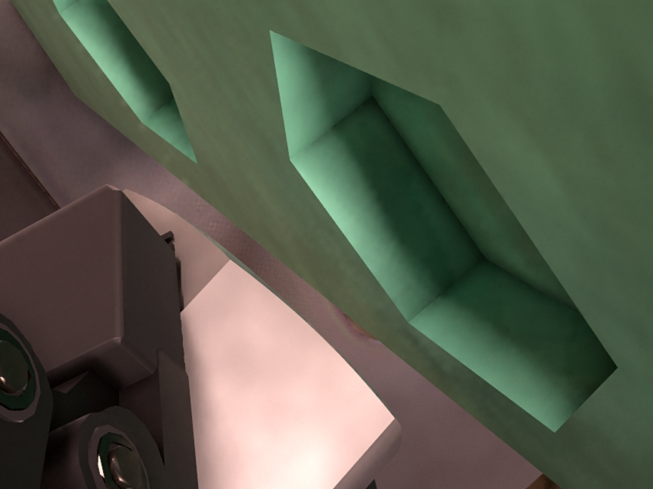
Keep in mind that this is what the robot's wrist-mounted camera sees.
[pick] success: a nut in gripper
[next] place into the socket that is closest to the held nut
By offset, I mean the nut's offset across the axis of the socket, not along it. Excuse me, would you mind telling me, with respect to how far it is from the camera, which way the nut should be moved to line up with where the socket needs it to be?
Nearer the camera

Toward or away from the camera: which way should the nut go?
Toward the camera

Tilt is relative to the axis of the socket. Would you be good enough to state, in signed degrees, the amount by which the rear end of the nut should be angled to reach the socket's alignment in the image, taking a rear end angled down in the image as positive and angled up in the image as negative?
-8°

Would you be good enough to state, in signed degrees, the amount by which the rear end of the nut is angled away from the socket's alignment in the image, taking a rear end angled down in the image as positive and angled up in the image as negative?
+8°

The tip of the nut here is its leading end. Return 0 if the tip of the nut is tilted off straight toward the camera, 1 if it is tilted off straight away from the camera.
0

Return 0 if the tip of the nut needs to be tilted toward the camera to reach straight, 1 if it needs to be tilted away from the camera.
1
